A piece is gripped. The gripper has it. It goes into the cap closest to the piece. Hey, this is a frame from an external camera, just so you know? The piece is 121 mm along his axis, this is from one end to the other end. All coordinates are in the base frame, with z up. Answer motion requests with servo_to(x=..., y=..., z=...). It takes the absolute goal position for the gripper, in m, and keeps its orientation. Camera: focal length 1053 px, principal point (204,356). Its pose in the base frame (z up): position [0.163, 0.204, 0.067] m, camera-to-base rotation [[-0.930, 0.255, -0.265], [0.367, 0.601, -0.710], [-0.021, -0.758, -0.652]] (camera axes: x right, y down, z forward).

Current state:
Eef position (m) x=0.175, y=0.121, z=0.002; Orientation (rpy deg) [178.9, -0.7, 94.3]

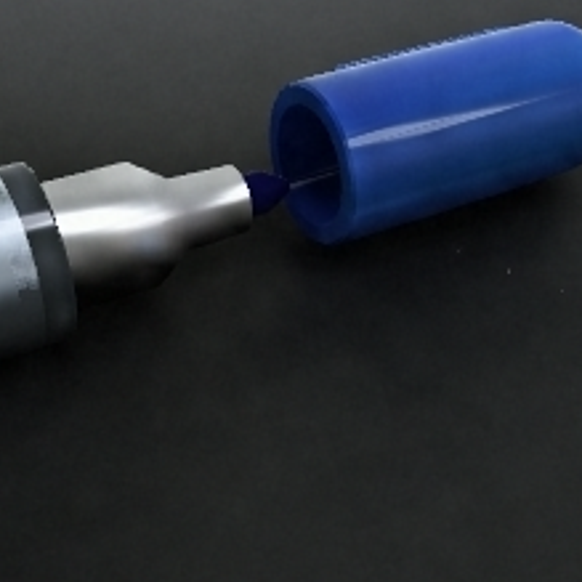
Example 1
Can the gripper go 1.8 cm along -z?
servo_to(x=0.175, y=0.121, z=-0.016)
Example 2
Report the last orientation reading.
[178.9, -0.7, 94.3]
